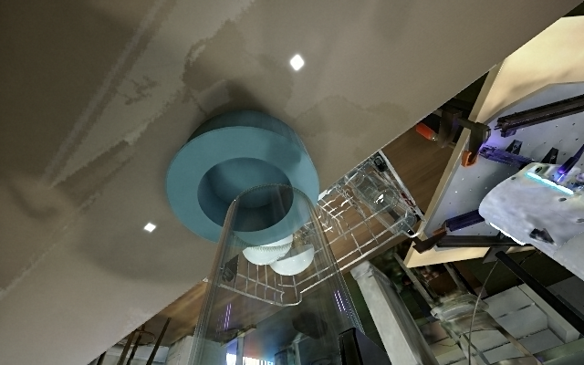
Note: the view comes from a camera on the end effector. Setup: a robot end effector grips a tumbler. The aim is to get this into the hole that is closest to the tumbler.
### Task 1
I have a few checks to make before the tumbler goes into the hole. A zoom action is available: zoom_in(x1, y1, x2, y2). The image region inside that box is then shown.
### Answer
zoom_in(80, 35, 410, 365)
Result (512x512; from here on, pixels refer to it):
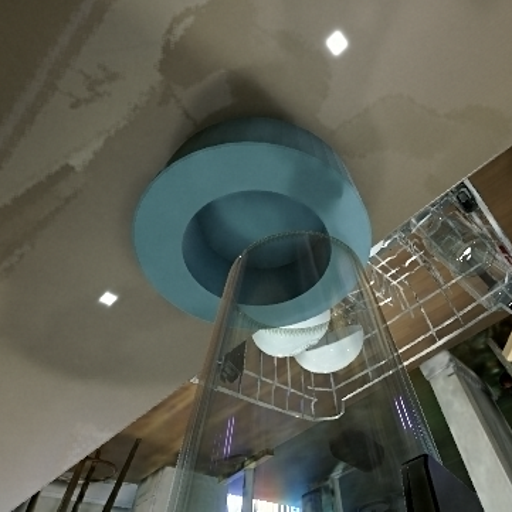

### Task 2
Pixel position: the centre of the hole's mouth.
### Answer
(259, 255)

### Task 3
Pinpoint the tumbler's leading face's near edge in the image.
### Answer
(300, 229)

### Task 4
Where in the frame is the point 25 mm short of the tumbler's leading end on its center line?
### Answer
(300, 327)

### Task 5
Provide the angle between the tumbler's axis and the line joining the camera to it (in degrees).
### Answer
43.8

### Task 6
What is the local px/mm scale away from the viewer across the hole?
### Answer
1.6

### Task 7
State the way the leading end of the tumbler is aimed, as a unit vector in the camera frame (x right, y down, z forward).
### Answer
[-0.13, -0.55, 0.83]

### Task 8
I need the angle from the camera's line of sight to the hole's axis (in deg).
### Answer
38.4

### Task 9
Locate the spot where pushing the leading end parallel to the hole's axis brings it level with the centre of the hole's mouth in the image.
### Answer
(296, 266)

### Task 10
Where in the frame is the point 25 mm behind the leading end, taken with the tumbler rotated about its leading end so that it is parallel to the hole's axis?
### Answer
(301, 327)

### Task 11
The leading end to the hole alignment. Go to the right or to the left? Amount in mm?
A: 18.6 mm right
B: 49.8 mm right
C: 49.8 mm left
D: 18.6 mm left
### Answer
D

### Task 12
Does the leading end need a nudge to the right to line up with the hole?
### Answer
no

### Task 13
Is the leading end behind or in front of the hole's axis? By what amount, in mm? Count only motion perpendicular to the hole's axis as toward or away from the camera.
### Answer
7.9 mm behind

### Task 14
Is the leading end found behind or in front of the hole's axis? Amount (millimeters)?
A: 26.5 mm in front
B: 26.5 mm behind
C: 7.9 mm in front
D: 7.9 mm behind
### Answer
D
